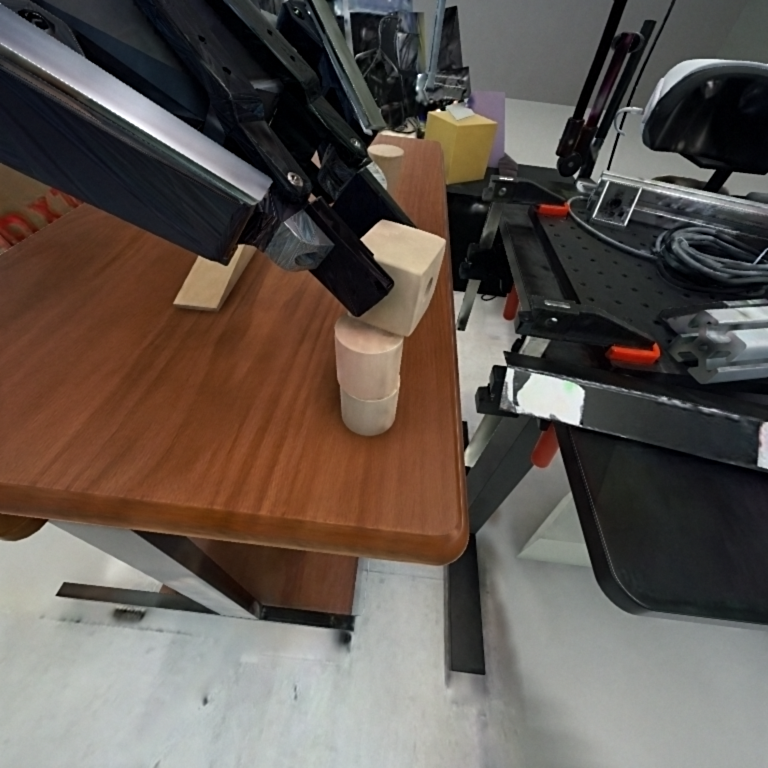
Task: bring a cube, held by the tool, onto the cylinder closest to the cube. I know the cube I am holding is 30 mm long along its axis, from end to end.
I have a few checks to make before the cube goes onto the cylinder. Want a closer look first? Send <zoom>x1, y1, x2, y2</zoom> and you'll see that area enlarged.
<zoom>320, 190, 510, 380</zoom>
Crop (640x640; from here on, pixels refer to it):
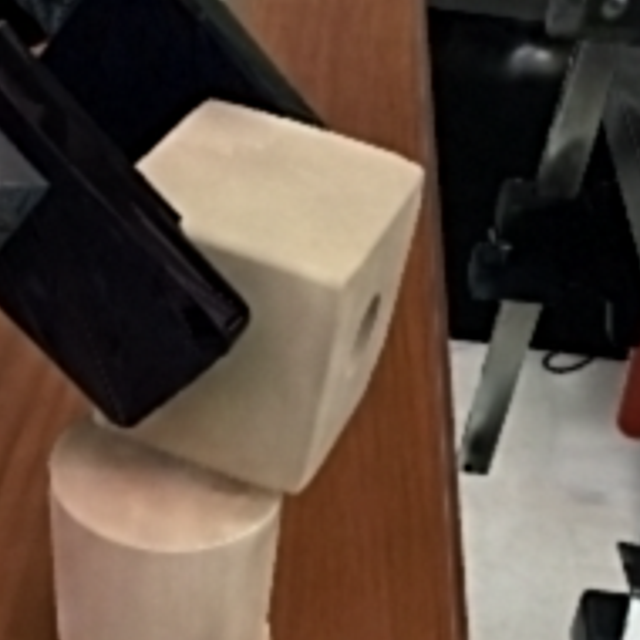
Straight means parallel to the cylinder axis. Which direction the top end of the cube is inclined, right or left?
It is inclined to the right.
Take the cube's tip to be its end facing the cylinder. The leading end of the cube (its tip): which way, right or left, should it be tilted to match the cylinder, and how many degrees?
Right, 2.1°
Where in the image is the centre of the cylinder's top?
[167, 466]
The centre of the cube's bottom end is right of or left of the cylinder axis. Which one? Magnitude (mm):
8.1 mm right
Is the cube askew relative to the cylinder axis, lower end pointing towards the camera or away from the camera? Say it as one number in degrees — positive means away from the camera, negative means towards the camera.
0.8
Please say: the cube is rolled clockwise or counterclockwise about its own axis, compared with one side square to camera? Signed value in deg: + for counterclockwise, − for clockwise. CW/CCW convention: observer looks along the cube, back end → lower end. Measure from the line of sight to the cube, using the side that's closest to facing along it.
-17.3
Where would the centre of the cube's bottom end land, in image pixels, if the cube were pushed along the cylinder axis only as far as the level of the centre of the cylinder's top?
[237, 412]
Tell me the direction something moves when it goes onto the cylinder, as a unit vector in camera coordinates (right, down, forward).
[-0.08, 0.65, 0.75]
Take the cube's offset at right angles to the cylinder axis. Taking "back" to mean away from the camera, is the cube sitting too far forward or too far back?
too far back
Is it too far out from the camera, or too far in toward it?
Too far out from the camera, 11.9 mm.
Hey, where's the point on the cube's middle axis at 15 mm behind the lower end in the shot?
[254, 297]
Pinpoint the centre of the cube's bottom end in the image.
[238, 399]
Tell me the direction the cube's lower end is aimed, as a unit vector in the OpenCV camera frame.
[-0.11, 0.64, 0.76]
